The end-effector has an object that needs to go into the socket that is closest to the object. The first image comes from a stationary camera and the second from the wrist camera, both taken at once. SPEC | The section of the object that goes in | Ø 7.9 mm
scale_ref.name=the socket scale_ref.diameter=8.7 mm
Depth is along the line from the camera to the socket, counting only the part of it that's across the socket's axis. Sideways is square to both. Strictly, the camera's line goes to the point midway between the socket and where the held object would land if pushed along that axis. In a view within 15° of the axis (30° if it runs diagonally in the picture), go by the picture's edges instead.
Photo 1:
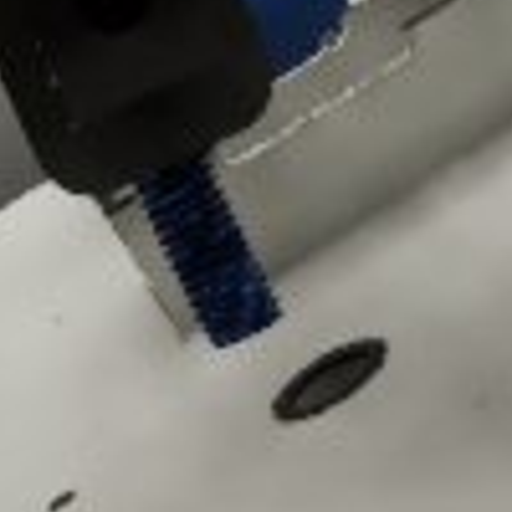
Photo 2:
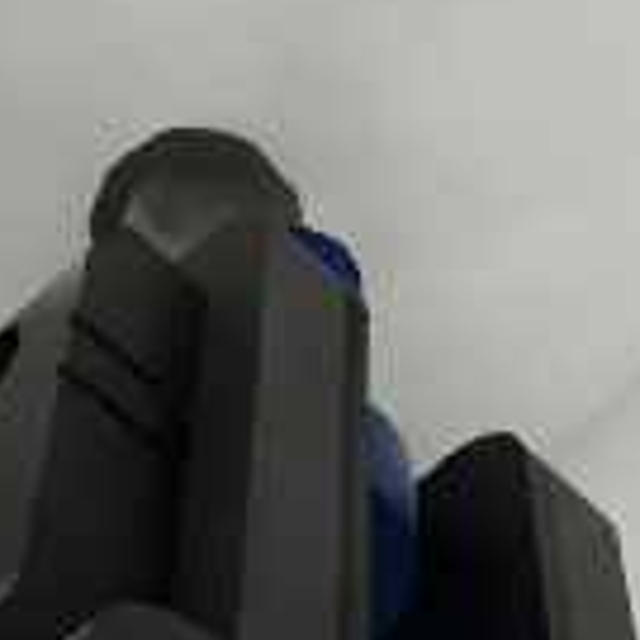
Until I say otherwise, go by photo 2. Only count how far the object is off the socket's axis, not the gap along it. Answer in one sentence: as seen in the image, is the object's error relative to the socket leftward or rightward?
Its error is rightward.
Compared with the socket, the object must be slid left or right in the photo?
Left
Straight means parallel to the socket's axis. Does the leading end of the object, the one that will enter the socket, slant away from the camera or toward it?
toward
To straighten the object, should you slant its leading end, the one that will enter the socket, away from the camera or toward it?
away
